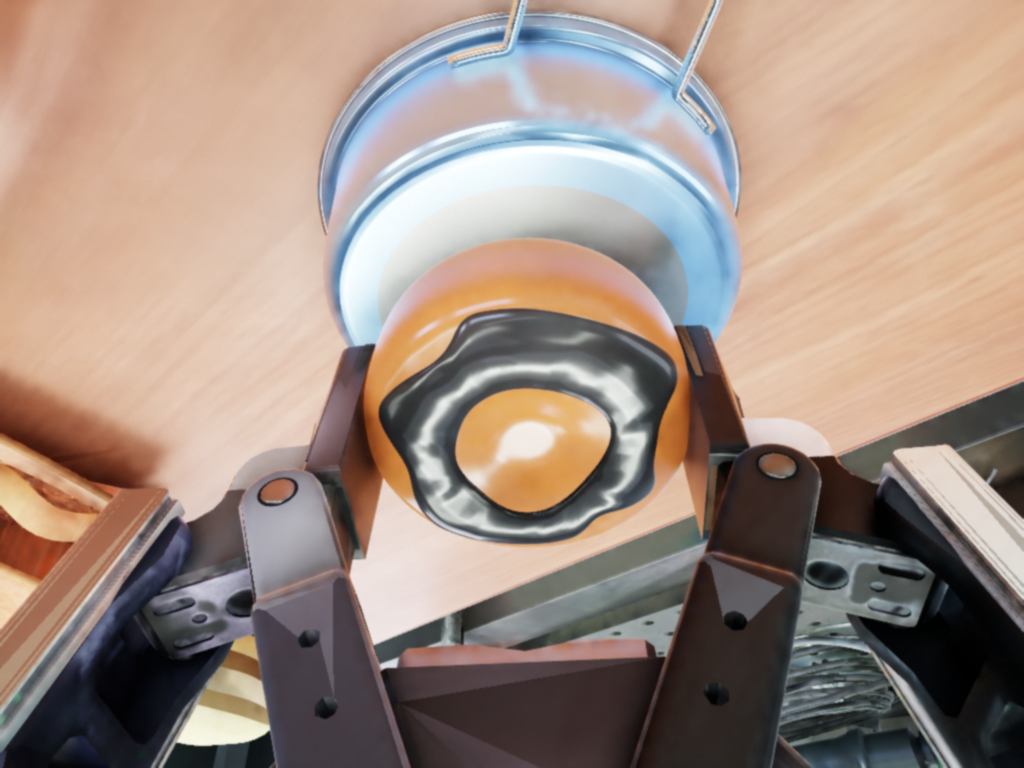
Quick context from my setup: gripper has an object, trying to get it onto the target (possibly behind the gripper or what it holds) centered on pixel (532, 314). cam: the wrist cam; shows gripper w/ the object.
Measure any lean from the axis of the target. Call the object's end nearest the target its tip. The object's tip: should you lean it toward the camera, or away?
toward
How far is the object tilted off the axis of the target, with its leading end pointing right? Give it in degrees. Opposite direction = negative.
1
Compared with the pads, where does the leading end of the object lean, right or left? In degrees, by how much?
0°
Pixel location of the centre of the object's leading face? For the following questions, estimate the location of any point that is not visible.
[527, 367]
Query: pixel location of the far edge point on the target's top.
[535, 431]
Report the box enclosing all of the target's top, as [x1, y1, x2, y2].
[329, 134, 738, 430]
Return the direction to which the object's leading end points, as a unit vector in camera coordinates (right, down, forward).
[0.01, -0.59, 0.81]
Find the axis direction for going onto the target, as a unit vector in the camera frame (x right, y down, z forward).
[-0.01, -0.77, 0.63]
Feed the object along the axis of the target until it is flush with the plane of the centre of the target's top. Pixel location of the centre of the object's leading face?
[525, 315]
